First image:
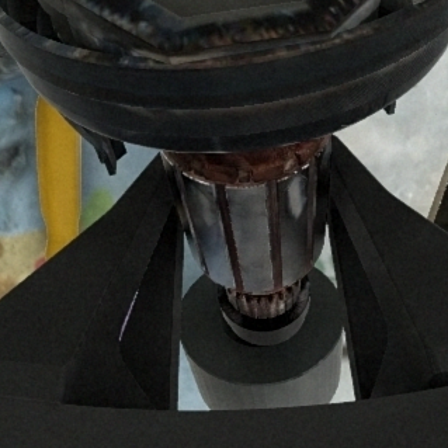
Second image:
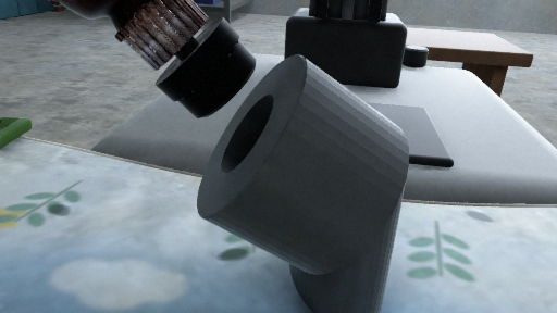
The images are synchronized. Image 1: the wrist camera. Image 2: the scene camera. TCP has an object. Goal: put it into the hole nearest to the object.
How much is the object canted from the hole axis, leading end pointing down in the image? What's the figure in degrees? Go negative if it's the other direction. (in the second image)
12
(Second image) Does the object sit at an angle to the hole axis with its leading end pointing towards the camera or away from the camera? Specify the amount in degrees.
away, 2°
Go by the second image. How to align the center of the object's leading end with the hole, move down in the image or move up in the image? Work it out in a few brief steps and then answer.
Leading end at (228, 90), hole at (246, 133)
Gap along the axis ≈ 12.4 mm
Pushed straight in, it lands at (259, 111)
Its miss has a component of 25.9 px up in the image
Scale that way ≈ 3.07 px/mm
Offset = 25.9 / 3.07 = 8.4 mm
Answer: down
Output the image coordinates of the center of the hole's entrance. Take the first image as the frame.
(260, 313)
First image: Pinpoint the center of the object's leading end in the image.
(266, 310)
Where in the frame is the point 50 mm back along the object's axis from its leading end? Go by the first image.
(257, 234)
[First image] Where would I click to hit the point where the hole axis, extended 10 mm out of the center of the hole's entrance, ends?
(257, 297)
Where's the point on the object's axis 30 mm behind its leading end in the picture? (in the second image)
(155, 17)
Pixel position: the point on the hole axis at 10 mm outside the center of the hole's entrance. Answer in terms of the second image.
(220, 117)
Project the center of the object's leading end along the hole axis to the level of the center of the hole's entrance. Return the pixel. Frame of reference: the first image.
(268, 330)
